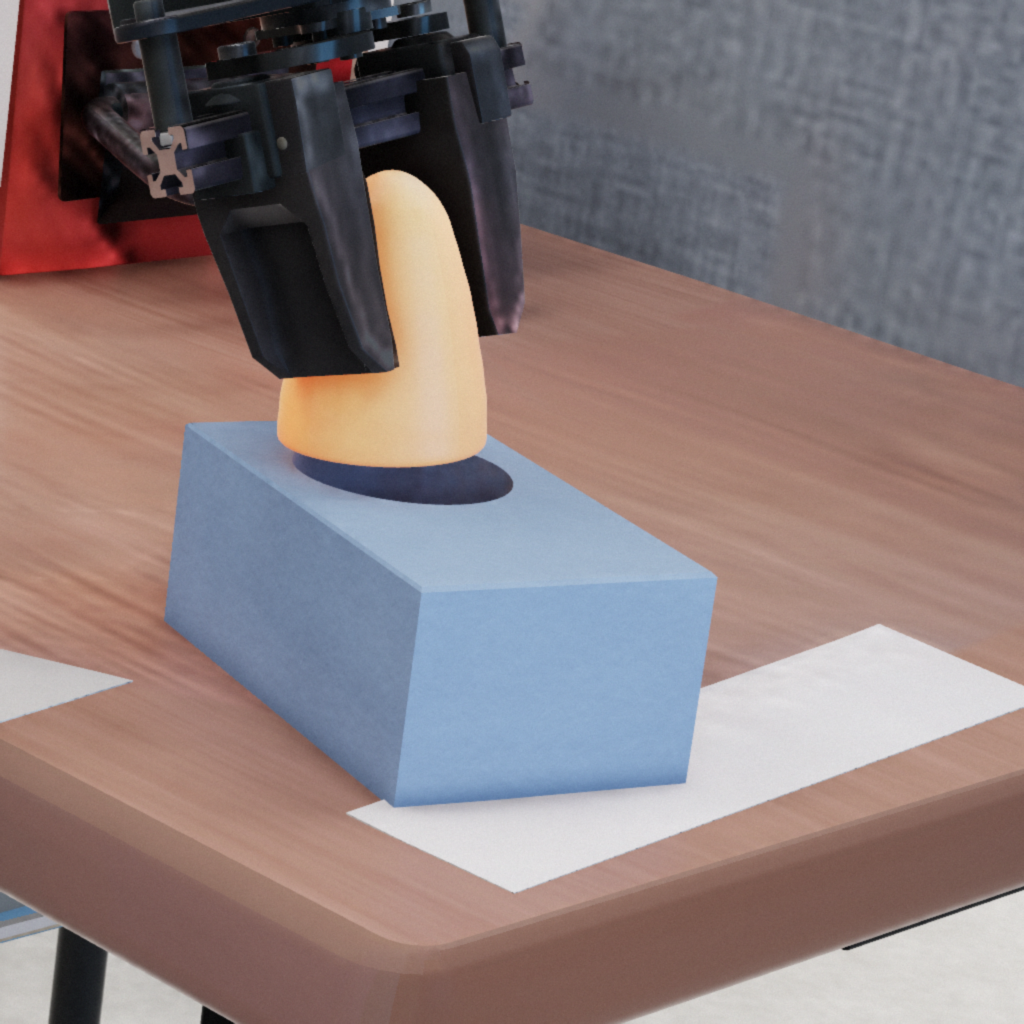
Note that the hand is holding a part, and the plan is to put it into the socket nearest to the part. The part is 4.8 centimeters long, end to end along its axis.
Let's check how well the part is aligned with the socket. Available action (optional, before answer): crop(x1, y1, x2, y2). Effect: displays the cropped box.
crop(140, 120, 600, 580)
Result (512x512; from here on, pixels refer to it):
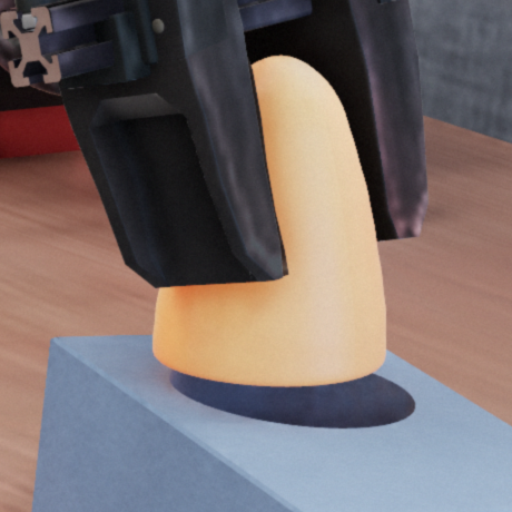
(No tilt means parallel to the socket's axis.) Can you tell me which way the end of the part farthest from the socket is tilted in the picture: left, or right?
Left
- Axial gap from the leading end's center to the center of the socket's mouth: 4.7 mm
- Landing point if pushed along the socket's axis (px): (265, 386)
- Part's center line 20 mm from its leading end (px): (273, 232)
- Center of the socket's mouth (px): (292, 389)
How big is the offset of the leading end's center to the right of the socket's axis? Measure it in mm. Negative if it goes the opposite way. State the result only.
-4.3
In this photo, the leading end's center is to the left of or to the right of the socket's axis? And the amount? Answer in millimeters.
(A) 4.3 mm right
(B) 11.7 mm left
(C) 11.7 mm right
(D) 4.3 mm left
D
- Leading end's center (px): (269, 357)
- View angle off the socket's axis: 73.7°
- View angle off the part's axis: 74.1°
